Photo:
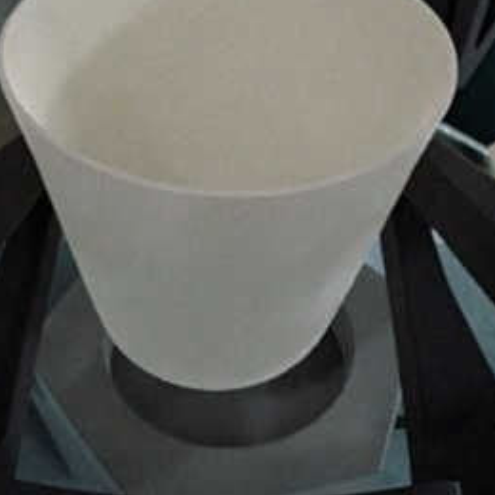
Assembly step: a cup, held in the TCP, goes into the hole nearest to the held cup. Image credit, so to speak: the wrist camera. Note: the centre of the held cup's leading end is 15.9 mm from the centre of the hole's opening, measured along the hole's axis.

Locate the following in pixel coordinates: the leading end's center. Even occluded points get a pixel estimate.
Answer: [214, 296]
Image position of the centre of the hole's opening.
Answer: [229, 338]
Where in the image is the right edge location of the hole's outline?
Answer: [354, 338]
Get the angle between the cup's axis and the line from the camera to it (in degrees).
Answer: 32.6°
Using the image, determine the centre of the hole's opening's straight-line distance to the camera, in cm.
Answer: 15.2 cm
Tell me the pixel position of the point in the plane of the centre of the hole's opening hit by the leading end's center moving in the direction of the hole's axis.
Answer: [213, 329]
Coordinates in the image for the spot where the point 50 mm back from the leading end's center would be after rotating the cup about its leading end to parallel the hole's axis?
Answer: [221, 138]
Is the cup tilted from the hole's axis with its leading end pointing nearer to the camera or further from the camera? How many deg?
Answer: Nearer, 0.4°
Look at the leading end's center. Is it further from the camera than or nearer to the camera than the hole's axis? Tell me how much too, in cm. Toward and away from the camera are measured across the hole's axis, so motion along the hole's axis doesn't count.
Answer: Further, 0.25 cm
